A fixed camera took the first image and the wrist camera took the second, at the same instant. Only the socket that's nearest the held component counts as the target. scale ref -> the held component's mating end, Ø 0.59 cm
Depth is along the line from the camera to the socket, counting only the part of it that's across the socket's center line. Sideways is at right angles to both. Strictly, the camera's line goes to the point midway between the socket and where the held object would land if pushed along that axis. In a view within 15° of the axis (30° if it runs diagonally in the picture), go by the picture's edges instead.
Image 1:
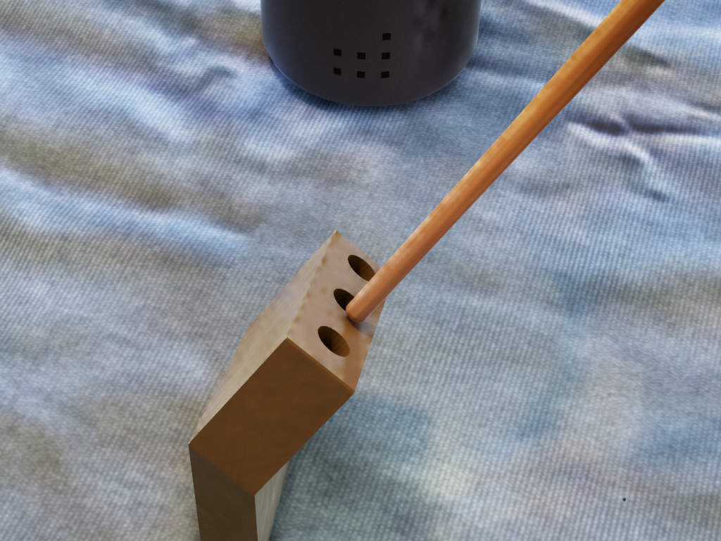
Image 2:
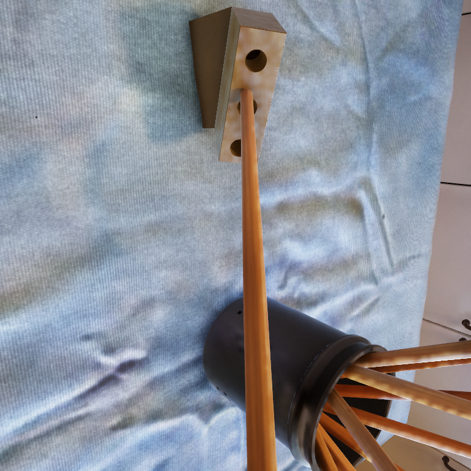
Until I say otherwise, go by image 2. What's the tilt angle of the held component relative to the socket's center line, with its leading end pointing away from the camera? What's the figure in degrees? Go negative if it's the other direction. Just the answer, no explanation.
-13
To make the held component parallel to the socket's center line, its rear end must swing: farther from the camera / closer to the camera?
closer
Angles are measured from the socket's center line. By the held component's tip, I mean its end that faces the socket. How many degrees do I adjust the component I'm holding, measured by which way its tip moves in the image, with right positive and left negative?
-9°
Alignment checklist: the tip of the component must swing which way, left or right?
left
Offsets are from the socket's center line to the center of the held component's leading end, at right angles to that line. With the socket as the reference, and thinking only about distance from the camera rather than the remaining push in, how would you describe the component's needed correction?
Further from the camera
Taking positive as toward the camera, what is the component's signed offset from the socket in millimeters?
+7.0 mm
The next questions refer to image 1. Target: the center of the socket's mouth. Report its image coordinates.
[348, 302]
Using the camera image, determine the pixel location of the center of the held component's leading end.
[351, 317]
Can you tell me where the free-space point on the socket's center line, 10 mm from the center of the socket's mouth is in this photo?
[373, 276]
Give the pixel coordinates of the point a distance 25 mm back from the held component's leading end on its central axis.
[419, 243]
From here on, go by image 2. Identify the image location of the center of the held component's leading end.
[246, 93]
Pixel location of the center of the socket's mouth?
[247, 107]
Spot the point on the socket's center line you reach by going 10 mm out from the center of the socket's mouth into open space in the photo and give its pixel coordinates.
[249, 116]
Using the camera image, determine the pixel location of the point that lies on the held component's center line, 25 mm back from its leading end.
[247, 129]
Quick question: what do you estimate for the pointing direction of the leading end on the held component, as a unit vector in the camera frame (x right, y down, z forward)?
[-0.01, -0.82, 0.58]
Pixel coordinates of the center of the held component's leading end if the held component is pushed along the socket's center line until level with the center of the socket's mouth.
[246, 92]
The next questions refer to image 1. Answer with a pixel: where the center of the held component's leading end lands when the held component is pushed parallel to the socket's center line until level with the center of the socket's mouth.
[349, 319]
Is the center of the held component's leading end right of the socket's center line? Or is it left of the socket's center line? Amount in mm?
3.0 mm right
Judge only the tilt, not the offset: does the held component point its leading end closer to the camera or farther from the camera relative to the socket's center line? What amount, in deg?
16° closer
